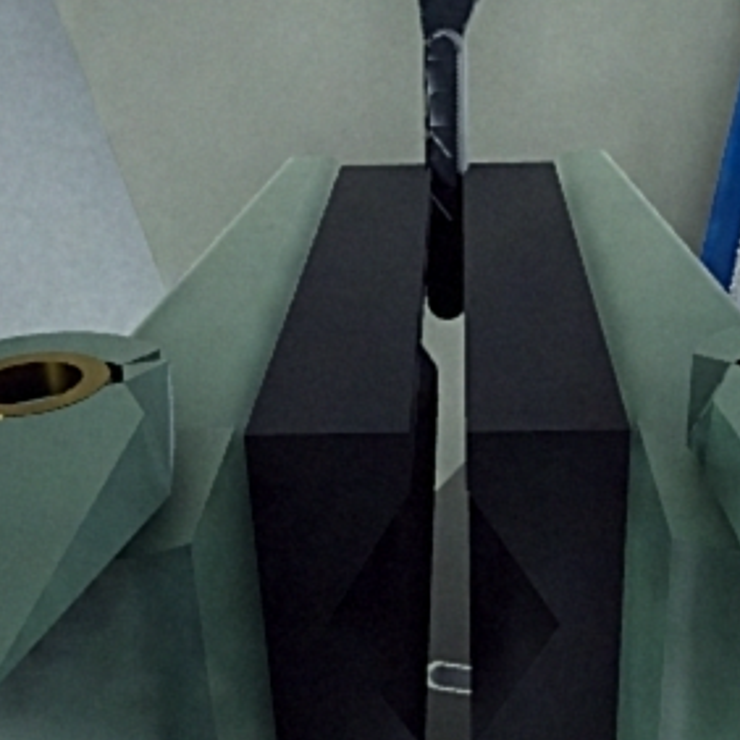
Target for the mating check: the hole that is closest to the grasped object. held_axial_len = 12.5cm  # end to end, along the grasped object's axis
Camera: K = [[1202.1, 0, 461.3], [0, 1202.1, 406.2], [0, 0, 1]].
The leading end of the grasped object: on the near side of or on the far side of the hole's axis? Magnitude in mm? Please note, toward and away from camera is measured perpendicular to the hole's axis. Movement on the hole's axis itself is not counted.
2.3 mm to the far side
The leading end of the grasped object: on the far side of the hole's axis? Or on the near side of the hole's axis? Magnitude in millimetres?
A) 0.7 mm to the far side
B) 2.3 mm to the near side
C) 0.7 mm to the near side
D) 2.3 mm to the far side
D
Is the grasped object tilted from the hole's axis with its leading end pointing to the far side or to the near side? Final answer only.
Near side
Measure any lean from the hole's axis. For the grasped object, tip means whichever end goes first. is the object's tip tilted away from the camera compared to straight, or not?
no
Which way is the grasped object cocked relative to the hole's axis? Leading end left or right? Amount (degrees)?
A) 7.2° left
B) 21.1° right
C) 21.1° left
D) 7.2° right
D
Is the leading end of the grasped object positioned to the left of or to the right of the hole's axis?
Left
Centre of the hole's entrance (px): (458, 678)
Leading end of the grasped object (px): (448, 319)
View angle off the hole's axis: 52.4°
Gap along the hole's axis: 34.4 mm
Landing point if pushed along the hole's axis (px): (412, 657)
